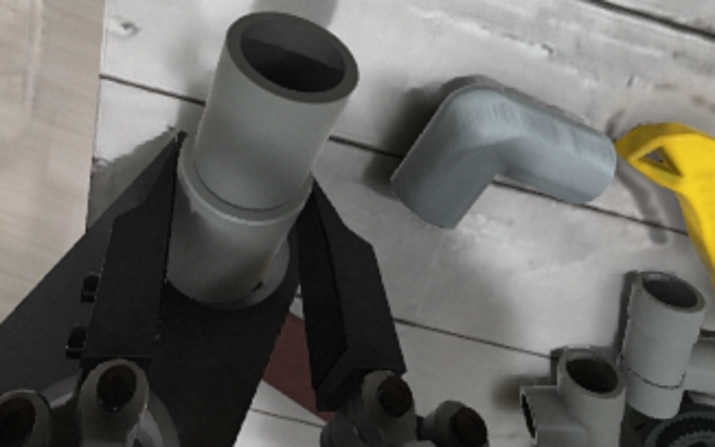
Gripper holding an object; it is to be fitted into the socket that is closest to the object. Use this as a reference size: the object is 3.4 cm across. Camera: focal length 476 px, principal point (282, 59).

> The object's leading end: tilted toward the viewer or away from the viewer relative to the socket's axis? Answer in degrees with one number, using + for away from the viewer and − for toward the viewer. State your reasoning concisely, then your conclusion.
If it were straight, the object would be seen about 33° from end-on
It's seen about 31° from end-on
Its back end leans 33 - 31 = 2° toward the viewer, so its leading end points away from the viewer
Answer: 2
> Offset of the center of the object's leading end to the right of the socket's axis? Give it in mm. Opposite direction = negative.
-3.2
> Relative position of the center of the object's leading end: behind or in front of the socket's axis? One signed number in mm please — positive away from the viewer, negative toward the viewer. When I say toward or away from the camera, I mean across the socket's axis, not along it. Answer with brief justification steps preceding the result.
Leading end at (214, 245), socket at (226, 242)
Gap along the axis ≈ 5.4 mm
Pushed straight in, it lands at (211, 255)
Its miss has a component of 16.4 px toward the viewer
Scale that way ≈ 2.93 px/mm
Offset = 16.4 / 2.93 = 5.6 mm
Answer: -5.6
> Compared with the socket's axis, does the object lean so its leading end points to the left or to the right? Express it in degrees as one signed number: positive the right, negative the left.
-2
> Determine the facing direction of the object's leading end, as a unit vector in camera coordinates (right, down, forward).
[-0.30, 0.74, 0.60]
